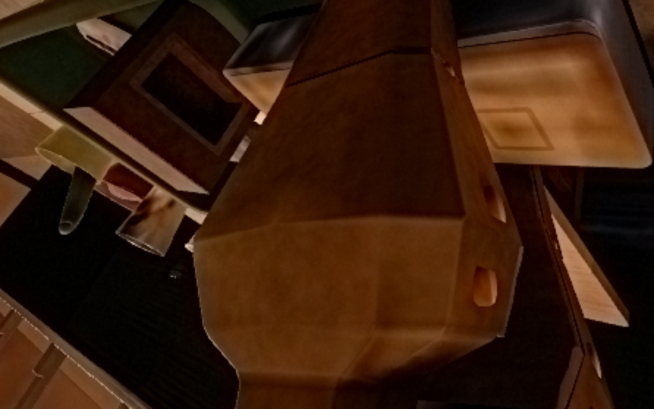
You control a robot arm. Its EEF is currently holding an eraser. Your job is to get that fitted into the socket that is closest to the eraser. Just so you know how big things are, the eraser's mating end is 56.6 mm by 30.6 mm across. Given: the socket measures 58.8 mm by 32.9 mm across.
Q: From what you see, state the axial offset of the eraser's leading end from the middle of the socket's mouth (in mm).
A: 108.3 mm
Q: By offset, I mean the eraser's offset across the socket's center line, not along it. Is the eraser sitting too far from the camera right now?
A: No
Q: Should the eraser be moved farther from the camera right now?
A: Yes
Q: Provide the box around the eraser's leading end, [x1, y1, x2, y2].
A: [218, 16, 336, 155]
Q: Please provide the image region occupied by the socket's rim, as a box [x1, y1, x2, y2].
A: [140, 41, 243, 146]
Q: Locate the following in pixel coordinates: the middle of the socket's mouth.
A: [196, 95]
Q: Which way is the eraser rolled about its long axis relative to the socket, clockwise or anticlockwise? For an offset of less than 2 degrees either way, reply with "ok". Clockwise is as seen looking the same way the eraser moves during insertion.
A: ok
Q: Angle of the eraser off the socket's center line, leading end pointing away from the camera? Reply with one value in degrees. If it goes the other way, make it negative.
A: 1
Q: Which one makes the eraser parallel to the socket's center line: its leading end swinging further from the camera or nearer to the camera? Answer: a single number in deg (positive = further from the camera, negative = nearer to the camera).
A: -1
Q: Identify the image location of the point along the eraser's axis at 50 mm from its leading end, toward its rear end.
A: [376, 79]
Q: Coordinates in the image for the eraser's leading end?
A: [284, 88]
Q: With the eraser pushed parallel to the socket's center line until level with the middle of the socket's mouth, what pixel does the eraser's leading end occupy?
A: [155, 99]
